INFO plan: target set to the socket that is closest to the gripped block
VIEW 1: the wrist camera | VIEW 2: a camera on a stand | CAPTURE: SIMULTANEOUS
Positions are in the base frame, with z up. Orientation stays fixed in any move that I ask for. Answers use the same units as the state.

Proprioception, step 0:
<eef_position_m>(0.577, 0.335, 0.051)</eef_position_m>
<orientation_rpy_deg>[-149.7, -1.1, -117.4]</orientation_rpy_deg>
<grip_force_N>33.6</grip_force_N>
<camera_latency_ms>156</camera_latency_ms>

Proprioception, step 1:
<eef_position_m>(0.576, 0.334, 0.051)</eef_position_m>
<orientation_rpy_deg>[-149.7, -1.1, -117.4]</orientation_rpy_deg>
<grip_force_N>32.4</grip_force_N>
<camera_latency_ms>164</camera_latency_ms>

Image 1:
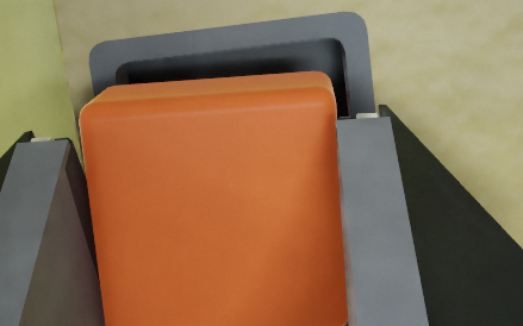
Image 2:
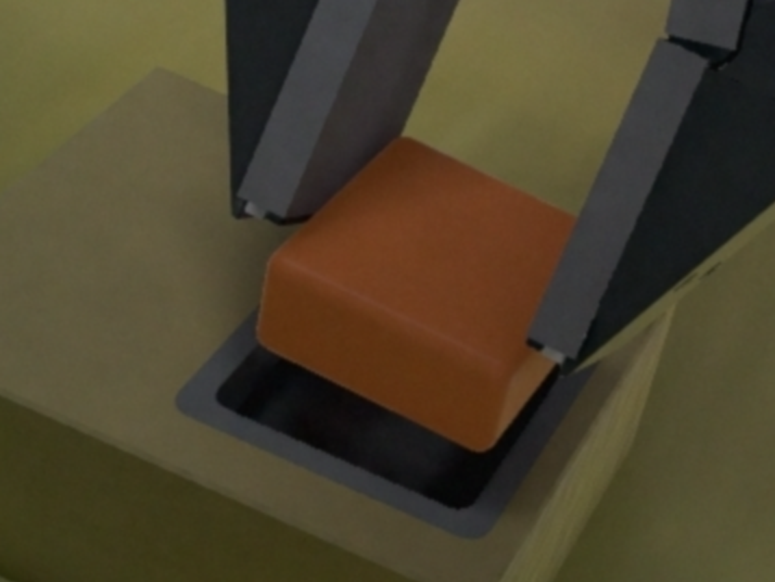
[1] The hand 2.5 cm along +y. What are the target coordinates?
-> (0.576, 0.359, 0.051)
